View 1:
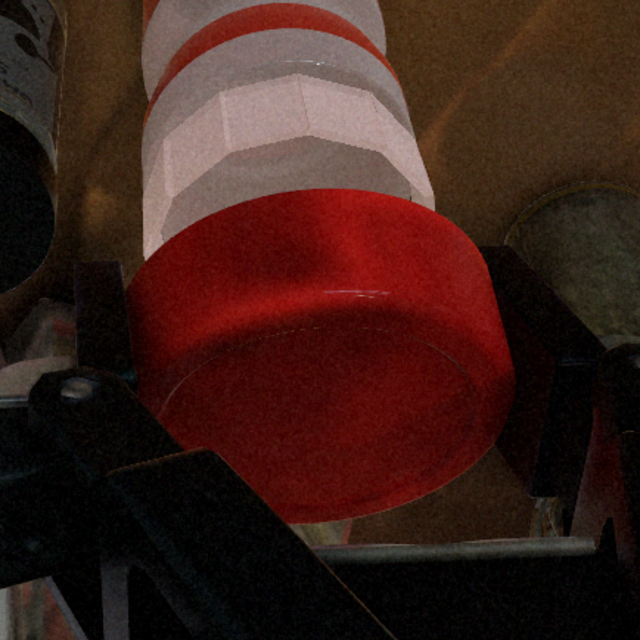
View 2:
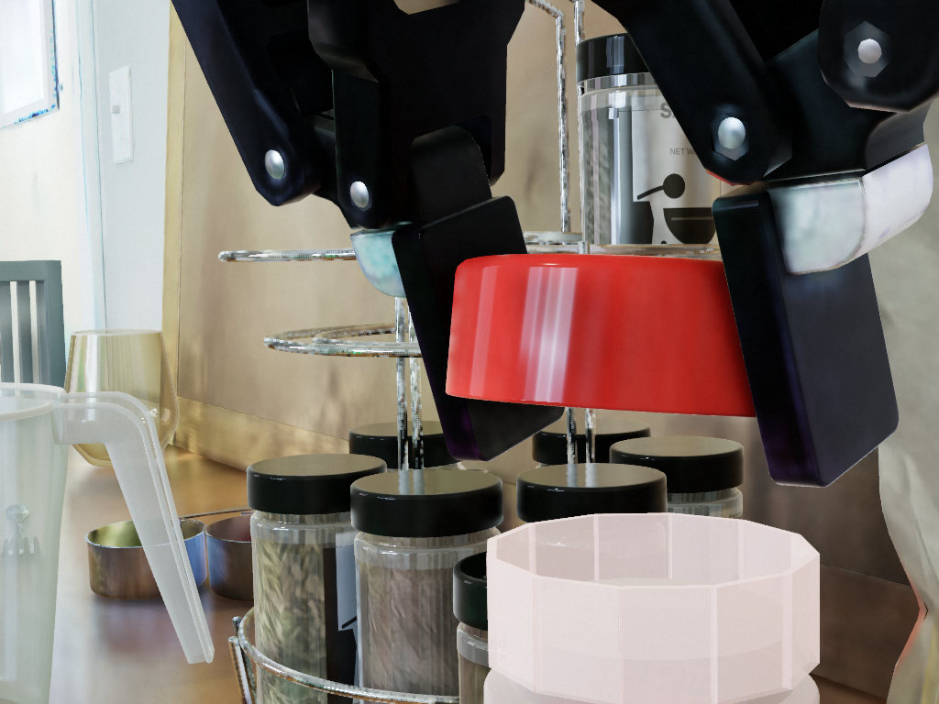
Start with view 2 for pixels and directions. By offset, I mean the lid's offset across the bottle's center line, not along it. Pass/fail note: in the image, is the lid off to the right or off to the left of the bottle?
Off to the left

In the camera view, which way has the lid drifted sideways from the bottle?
To the left

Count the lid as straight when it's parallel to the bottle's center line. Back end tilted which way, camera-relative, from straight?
Away from the camera.

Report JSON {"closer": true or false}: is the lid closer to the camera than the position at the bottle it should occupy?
{"closer": true}

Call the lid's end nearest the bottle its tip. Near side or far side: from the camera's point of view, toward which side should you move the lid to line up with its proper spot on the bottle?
Far side

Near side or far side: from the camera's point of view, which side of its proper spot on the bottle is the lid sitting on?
Near side

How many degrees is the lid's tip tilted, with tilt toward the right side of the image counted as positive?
-4°
